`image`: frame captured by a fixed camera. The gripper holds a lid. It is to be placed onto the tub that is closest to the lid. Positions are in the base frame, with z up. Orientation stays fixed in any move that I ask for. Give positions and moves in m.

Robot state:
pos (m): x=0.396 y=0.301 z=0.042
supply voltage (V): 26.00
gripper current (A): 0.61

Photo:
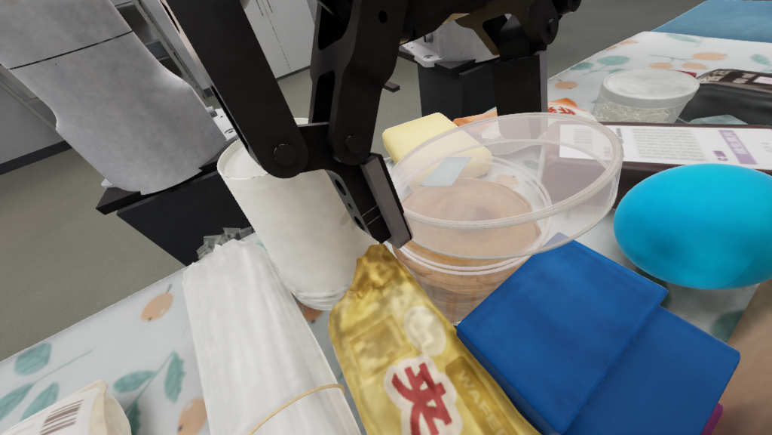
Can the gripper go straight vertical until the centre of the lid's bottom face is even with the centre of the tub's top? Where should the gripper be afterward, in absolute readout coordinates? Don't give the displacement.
x=0.396 y=0.301 z=0.026
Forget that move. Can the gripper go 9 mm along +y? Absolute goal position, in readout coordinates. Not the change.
x=0.396 y=0.310 z=0.042
